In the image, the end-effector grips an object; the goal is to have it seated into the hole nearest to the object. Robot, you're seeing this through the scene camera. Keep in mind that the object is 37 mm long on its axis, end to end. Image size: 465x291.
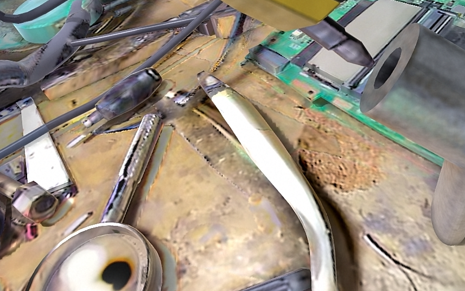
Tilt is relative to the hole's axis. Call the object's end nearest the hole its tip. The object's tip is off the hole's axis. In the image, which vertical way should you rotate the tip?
Up

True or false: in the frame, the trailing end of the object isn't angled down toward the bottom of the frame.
True

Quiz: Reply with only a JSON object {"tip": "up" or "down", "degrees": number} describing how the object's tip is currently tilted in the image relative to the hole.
{"tip": "down", "degrees": 6}

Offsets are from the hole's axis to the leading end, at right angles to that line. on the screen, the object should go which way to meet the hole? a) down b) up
b

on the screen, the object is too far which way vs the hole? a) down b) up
a

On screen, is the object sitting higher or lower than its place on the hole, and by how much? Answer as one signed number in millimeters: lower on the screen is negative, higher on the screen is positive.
-1 mm
